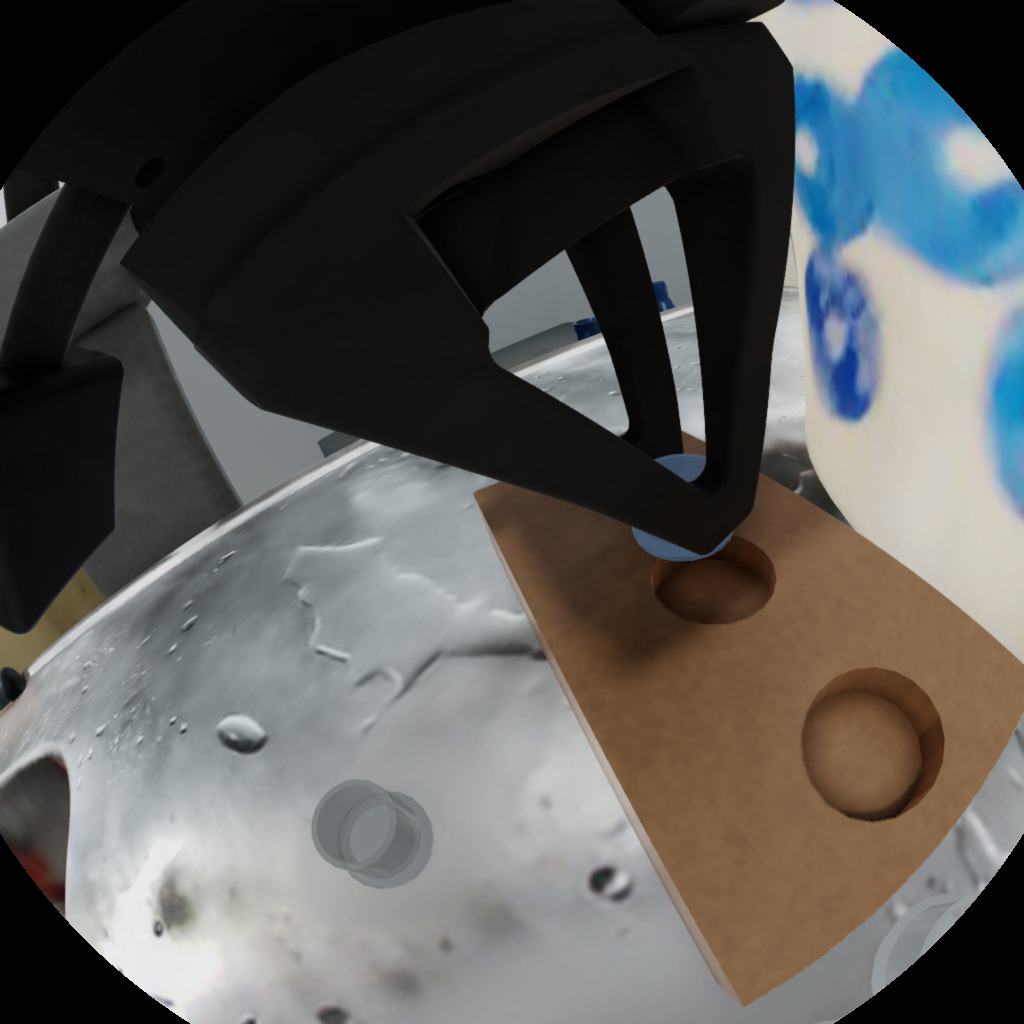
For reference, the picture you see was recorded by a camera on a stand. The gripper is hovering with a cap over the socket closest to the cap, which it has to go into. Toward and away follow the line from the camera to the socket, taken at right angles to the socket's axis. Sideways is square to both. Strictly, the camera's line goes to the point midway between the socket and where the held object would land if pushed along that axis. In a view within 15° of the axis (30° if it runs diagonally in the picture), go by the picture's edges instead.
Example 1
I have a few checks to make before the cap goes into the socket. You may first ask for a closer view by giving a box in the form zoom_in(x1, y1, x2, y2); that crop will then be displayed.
zoom_in(520, 400, 790, 670)
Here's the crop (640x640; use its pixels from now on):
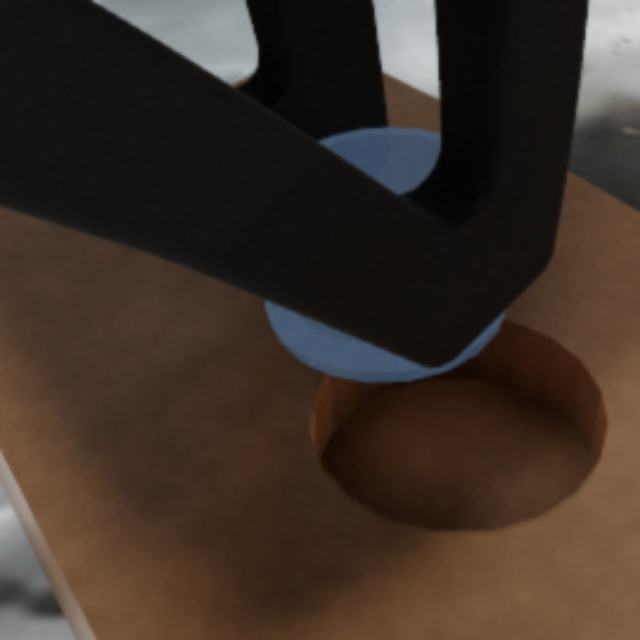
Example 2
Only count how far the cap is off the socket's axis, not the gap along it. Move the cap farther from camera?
No
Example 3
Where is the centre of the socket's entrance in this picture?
(459, 412)
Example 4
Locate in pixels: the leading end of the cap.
(388, 302)
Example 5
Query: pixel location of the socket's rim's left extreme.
(309, 411)
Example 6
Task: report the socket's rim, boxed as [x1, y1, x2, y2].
[311, 315, 605, 531]
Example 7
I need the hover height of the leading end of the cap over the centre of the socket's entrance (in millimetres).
0.9
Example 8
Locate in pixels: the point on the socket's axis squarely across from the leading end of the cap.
(459, 404)
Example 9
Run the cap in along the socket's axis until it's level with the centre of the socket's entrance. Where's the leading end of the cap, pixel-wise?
(388, 309)
